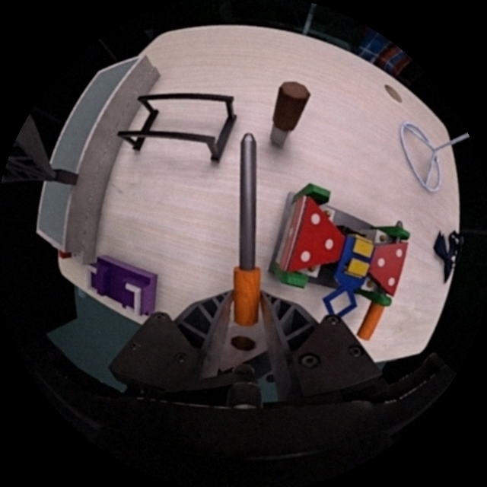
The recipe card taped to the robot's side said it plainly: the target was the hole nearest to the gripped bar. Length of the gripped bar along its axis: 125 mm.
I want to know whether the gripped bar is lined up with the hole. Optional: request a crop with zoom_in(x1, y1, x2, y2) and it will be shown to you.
zoom_in(190, 230, 330, 370)
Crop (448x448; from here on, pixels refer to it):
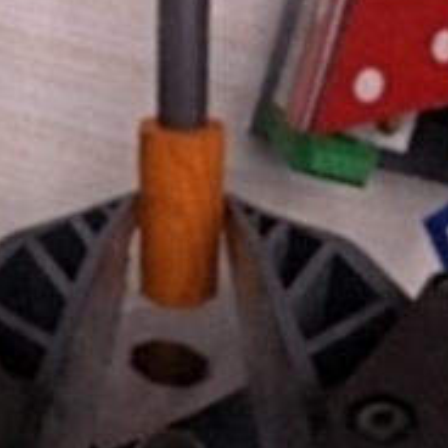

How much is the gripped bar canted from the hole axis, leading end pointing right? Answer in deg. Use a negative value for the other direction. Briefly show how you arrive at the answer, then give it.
Leading end at x=179, y=287
50 mm back along its center line: x=182, y=69
If it were straight, that would be at x=227, y=69
The difference has a component of 42.4 px left
At about 5.05 px/mm, that's 42.4 / 5.05 = 8.4 mm
Its rear end leans asin(8.4 / 50) = 10° that way, so its leading end points right
Final answer: 10

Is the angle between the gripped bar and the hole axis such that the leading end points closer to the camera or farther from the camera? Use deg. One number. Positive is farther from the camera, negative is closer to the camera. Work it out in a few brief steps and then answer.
If it were straight, the gripped bar would be seen about 62° from end-on
It's seen about 55° from end-on
Its rear end leans 62 - 55 = 7° closer to the camera, so its leading end points farther from the camera
Final answer: 7

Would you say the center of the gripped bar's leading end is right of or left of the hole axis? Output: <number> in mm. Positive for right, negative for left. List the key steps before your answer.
Leading end at x=179, y=287, hole at x=169, y=362
Gap along the axis ≈ 19.4 mm
Pushed straight in, it lands at x=162, y=355
Its miss has a component of 9.0 px left
Scale that way ≈ 4.28 px/mm
Offset = 9.0 / 4.28 = 2.1 mm
Final answer: -2.1

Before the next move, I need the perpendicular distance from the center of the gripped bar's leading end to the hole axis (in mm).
3.1 mm
